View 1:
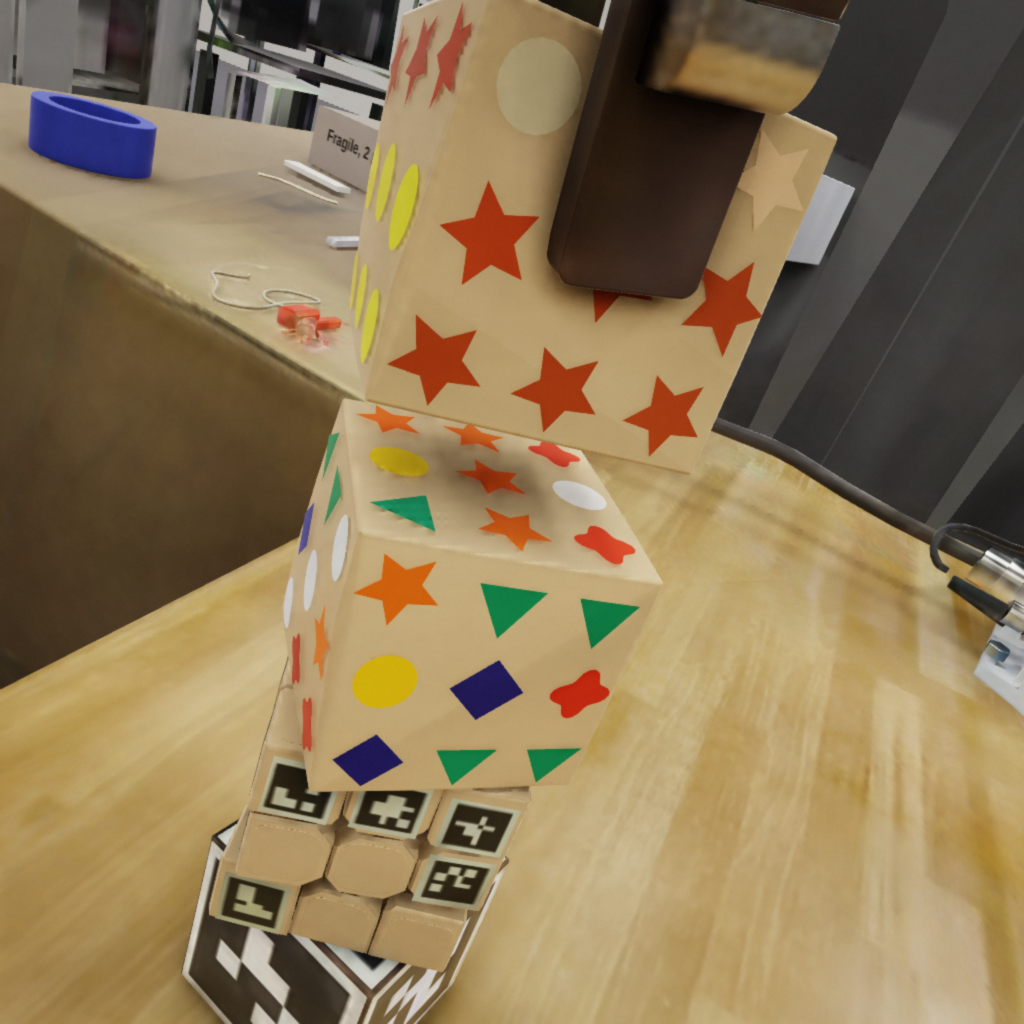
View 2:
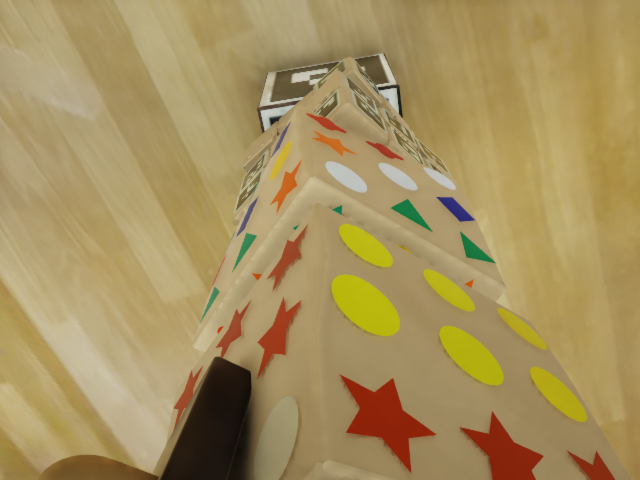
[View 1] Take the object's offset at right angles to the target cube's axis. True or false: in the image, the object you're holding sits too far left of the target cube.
True

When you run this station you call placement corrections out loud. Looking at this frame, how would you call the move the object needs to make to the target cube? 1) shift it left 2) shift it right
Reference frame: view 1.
2

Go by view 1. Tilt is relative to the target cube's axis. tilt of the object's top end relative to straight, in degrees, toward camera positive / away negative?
-4°

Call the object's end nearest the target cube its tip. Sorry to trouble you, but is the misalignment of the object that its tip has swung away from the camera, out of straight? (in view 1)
No

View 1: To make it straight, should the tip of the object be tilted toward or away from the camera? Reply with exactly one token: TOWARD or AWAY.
AWAY

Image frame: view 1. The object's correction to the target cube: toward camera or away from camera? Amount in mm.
Away from camera, 4 mm.

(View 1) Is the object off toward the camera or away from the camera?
toward the camera
